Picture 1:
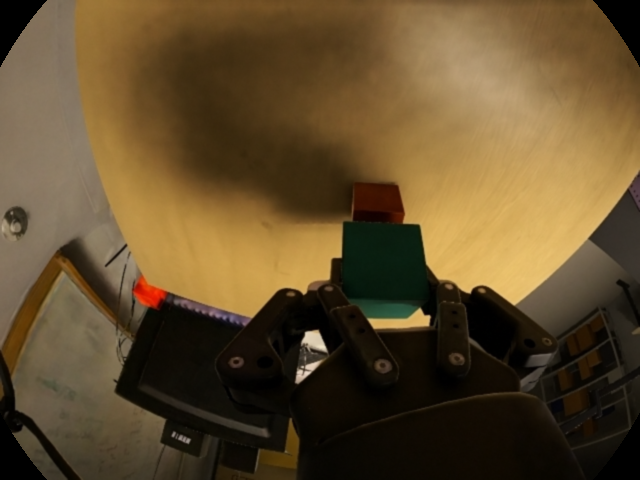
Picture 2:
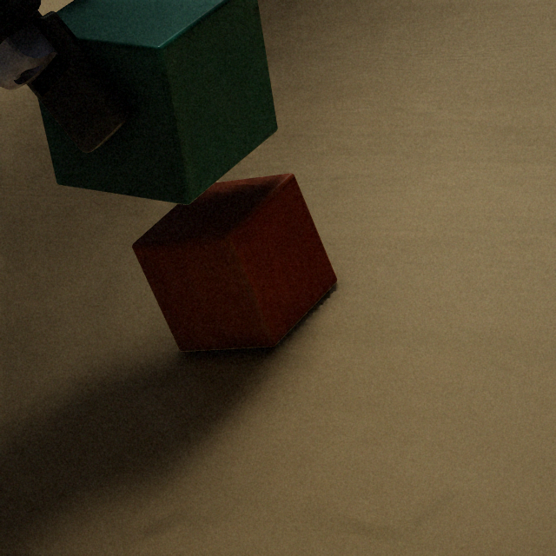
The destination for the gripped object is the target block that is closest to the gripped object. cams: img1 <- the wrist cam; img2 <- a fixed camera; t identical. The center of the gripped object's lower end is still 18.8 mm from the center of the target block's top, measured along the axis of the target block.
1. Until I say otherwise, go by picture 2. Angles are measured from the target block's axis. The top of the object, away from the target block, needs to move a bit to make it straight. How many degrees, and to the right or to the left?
11° to the left

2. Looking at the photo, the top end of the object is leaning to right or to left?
right

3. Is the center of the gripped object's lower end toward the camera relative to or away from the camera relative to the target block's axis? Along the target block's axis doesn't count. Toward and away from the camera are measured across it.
away

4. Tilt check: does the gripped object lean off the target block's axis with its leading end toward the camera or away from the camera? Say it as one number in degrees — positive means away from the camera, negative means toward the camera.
9

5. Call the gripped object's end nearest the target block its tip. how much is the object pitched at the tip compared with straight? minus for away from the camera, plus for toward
-9°

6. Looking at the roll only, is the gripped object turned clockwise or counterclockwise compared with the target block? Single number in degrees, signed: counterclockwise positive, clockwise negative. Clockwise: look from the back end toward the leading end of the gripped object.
0

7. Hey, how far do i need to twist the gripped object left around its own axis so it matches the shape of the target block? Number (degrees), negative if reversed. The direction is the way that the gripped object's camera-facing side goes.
0
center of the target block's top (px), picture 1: (376, 230)
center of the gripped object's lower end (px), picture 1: (377, 241)
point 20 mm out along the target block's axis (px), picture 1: (377, 249)
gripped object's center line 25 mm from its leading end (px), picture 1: (378, 273)
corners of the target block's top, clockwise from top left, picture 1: (353, 209), (406, 213), (396, 249), (350, 246)
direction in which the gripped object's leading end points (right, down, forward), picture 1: [0.08, -0.86, 0.50]
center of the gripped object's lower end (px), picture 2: (168, 158)
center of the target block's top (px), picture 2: (211, 208)
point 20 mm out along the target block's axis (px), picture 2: (186, 150)
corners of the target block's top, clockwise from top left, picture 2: (128, 245), (199, 182), (295, 170), (226, 235)
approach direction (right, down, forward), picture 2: [0.37, 0.85, 0.37]
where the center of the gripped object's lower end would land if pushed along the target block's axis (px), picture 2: (192, 211)
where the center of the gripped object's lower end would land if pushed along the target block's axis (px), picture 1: (376, 223)

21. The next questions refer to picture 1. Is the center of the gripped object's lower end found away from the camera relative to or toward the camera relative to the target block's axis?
toward

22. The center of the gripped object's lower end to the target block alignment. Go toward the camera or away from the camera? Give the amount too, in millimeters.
away, 7.2 mm
